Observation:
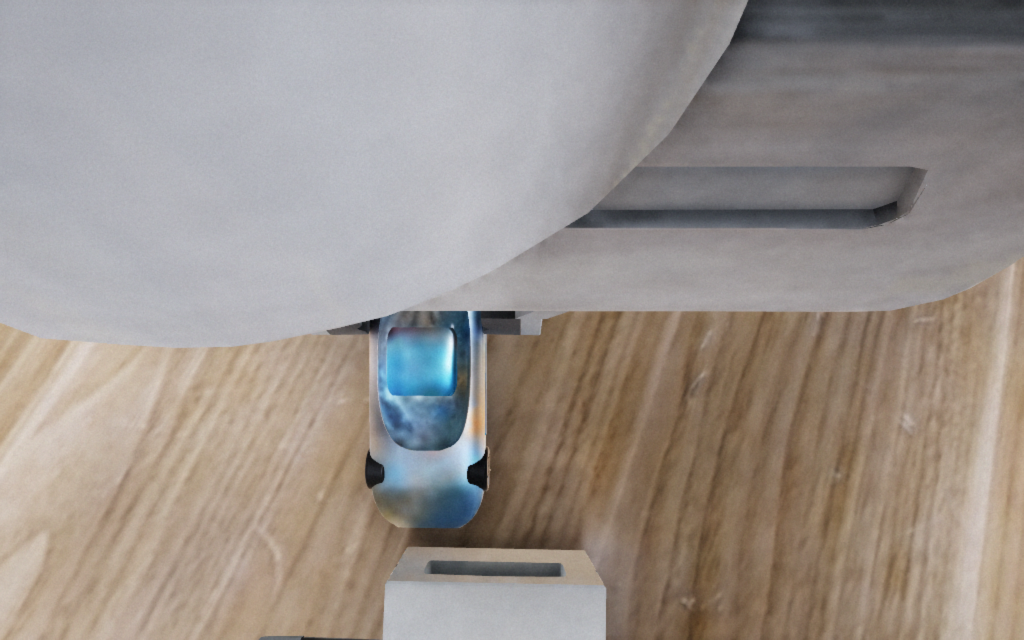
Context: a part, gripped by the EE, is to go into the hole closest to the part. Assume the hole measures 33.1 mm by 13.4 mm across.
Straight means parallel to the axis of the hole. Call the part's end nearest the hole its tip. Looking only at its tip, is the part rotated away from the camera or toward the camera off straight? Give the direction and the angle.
Away from the camera, 7°
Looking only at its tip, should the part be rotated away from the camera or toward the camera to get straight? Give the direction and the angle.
Toward the camera, 7°
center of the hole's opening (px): (495, 568)
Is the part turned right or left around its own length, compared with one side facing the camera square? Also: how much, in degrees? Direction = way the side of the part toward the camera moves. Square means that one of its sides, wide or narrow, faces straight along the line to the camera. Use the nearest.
left, 9°
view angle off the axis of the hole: 76°
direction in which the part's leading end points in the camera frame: [0.00, 1.00, 0.01]
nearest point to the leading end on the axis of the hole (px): (496, 543)
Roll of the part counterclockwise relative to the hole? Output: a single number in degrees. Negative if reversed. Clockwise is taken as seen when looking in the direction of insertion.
-3
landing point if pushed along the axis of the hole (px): (428, 550)
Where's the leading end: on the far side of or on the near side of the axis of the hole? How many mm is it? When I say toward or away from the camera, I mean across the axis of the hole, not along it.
far side, 18.1 mm
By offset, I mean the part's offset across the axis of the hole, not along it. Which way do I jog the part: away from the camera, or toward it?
toward
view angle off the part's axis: 72°
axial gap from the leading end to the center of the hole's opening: 5.8 mm
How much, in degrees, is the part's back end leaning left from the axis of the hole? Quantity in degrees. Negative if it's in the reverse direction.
2
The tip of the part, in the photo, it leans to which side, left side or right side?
right
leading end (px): (428, 527)
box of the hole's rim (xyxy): [422, 560, 567, 577]
